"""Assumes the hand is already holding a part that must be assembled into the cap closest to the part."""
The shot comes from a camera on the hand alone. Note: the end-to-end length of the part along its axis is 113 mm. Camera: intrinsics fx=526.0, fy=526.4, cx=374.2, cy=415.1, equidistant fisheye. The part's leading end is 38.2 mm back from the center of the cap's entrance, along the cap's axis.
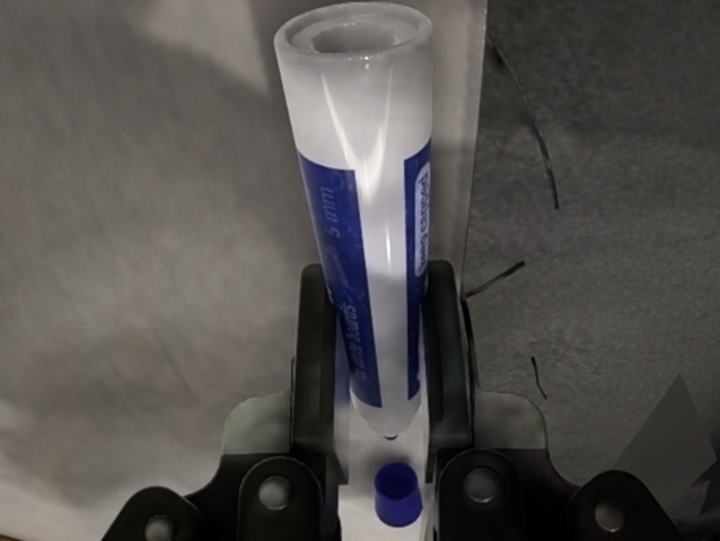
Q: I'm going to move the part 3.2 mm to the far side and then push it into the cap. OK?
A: Not yet. Swing the part's tail end 6° to the far side, pivoting on its leading end. Then make that move, and push it straight in.
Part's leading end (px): (391, 436)
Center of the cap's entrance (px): (395, 481)
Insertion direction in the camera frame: [0.08, 0.52, 0.85]
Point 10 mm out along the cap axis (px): (394, 469)
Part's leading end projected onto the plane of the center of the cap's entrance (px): (397, 489)
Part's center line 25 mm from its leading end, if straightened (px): (386, 386)
